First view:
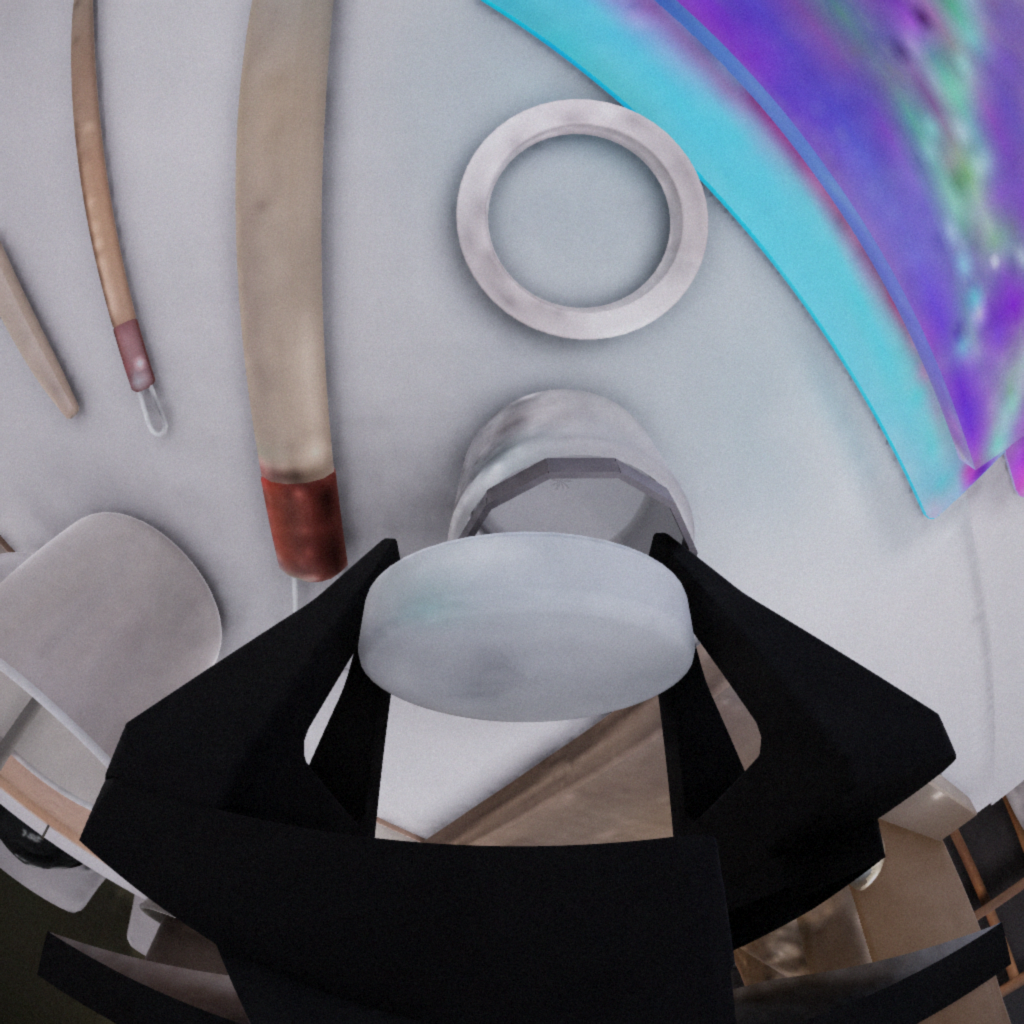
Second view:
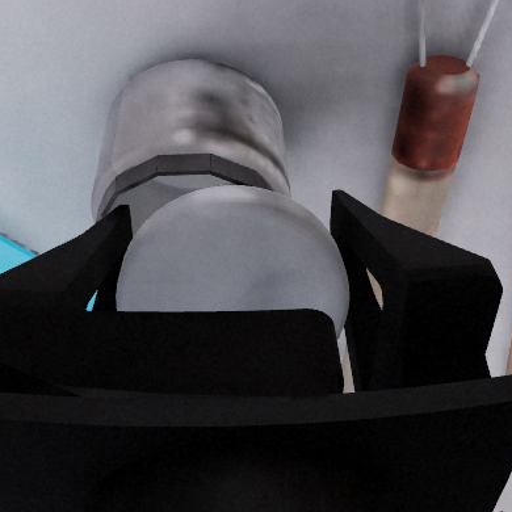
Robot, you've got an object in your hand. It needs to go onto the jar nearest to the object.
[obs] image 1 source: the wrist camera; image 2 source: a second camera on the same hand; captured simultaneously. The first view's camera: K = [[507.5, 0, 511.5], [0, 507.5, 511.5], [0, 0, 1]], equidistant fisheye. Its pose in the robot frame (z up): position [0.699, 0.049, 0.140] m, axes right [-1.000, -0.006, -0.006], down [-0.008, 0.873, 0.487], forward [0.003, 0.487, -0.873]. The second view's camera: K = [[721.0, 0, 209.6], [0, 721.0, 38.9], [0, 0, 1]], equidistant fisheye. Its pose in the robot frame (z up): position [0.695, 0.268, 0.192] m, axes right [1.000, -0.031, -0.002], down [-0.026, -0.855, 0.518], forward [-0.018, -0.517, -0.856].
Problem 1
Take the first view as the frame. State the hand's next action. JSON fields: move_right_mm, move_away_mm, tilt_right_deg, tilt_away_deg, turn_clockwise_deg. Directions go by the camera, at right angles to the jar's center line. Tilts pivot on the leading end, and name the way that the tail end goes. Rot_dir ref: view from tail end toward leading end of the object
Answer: {"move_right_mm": 11.2, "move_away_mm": 3.3, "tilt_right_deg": 3, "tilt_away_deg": -22, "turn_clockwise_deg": 0}
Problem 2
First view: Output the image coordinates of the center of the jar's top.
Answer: (577, 582)
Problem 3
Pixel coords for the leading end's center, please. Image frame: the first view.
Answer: (526, 627)
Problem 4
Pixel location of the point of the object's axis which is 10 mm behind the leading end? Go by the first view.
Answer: (526, 676)
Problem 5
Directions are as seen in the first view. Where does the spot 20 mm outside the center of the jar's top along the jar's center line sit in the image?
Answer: (588, 645)
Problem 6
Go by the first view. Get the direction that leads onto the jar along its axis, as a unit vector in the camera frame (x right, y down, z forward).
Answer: [0.01, -0.49, 0.87]
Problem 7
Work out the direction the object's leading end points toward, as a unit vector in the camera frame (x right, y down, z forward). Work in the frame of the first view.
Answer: [0.01, -0.78, 0.63]
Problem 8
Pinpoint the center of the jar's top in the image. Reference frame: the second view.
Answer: (190, 239)
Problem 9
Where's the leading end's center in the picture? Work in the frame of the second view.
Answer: (232, 288)
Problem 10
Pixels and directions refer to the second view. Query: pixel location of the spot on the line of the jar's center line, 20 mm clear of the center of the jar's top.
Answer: (188, 294)
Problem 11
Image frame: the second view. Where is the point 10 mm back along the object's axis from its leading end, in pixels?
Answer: (233, 307)
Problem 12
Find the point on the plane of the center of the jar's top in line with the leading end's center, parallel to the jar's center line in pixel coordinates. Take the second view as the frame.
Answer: (231, 243)
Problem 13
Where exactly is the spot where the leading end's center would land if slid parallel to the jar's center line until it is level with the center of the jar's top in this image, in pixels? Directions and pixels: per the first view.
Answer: (525, 575)
